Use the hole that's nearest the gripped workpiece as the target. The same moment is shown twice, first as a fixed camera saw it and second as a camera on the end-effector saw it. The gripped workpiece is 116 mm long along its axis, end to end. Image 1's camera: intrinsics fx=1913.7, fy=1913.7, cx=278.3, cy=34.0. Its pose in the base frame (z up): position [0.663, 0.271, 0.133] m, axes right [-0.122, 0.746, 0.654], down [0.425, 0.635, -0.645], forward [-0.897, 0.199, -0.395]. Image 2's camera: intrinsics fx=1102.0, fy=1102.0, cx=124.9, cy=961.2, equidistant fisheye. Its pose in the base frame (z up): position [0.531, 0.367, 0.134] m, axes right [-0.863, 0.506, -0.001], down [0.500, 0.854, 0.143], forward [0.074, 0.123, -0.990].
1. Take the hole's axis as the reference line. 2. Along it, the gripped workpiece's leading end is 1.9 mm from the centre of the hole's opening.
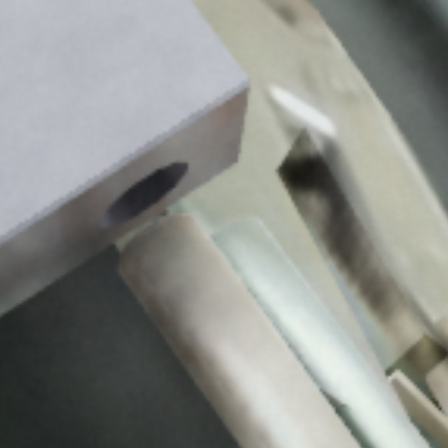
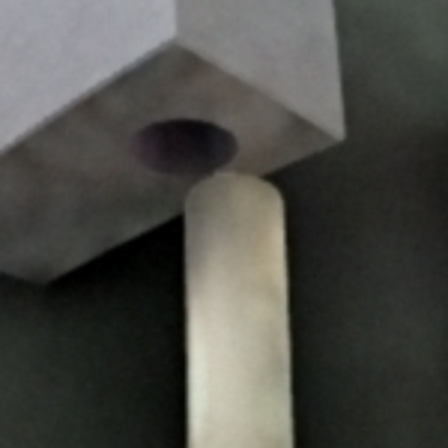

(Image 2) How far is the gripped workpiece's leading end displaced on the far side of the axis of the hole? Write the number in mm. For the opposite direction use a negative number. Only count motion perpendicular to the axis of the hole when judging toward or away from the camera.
6

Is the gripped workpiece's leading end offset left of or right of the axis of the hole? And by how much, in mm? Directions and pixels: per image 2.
5 mm right
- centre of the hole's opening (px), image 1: (144, 194)
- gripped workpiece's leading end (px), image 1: (149, 233)
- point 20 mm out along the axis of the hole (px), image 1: (255, 349)
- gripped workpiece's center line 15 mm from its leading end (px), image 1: (229, 346)
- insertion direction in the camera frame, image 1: [-0.58, -0.76, 0.28]
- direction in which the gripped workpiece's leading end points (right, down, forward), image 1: [-0.58, -0.77, 0.28]
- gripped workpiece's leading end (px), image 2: (233, 190)
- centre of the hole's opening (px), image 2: (183, 147)
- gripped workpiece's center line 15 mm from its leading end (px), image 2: (237, 309)
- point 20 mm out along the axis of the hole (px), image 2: (186, 311)
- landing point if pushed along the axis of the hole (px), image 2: (232, 176)
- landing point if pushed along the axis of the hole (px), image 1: (140, 220)

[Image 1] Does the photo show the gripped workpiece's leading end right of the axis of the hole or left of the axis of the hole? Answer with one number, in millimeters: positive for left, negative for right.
2
